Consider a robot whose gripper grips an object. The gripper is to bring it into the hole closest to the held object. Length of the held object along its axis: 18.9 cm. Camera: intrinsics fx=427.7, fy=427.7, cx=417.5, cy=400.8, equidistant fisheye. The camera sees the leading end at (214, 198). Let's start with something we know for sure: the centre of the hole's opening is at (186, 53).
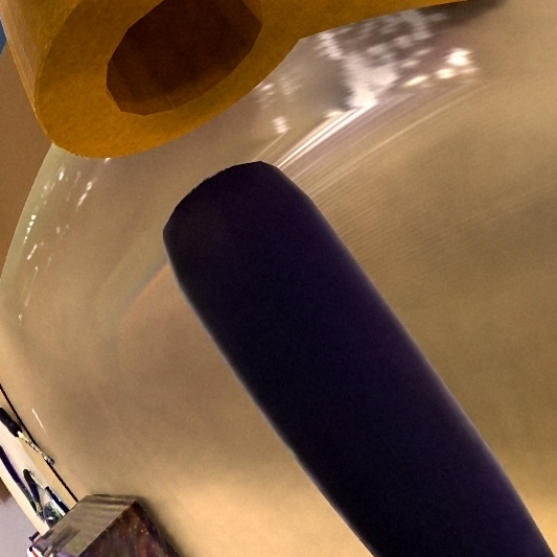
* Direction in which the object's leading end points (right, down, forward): [-0.57, -0.80, -0.15]
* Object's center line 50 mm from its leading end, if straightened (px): (405, 467)
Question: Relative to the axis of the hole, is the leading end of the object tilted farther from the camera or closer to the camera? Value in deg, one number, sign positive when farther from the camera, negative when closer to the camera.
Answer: 7.4
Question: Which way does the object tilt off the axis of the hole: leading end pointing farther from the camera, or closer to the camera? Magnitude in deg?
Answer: Farther, 7.4°
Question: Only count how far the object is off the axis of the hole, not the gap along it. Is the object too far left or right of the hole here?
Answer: left
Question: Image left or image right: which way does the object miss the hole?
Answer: Image left
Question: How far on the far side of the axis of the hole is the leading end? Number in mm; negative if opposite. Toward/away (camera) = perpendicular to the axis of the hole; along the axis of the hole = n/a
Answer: 9.2
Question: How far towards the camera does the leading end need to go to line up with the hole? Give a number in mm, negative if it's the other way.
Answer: 9.2
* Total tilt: 7.5°
